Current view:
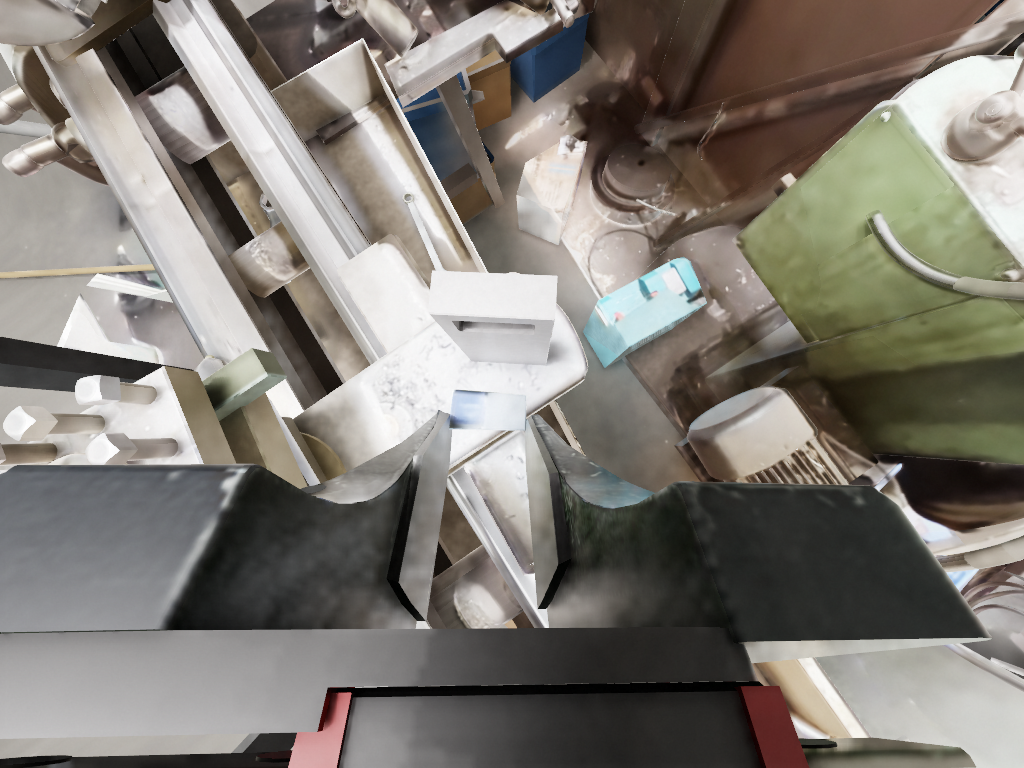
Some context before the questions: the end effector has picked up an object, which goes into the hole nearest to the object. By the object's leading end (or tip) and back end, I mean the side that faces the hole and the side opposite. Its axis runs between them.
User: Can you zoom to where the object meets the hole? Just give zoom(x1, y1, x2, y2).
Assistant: zoom(420, 280, 600, 460)
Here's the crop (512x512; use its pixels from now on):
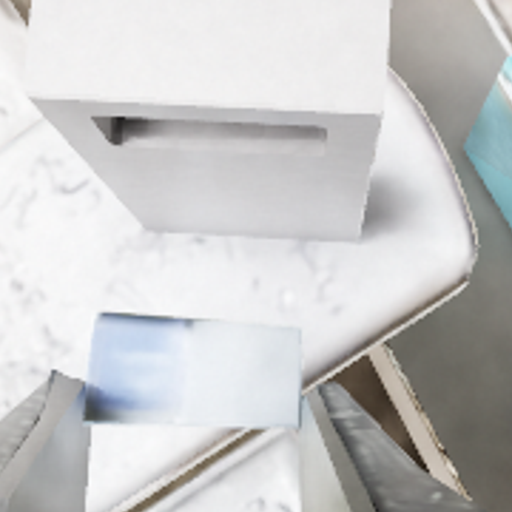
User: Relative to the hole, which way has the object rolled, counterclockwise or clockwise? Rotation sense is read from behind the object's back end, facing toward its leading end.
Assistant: clockwise
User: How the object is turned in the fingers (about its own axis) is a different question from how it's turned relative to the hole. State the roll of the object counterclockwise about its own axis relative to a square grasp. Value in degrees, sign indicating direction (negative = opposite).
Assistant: -1
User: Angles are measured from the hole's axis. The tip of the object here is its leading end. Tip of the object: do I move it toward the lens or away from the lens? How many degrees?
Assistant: Away from the lens, 2°
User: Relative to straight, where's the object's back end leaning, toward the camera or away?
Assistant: It's leaning away from the camera.
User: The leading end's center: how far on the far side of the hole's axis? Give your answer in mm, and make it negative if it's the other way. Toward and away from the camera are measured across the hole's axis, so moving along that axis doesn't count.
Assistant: 11.3
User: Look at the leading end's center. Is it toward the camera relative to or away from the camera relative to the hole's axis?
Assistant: away
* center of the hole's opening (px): [212, 136]
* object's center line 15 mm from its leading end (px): [190, 427]
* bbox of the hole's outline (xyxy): [88, 115, 327, 156]
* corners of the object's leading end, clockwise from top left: [91, 309], [305, 325], [294, 331], [100, 316]
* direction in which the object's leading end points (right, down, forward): [0.07, -0.99, 0.09]
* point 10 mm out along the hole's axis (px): [207, 210]
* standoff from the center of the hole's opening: 23.6 mm
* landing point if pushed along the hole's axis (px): [210, 157]
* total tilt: 2°
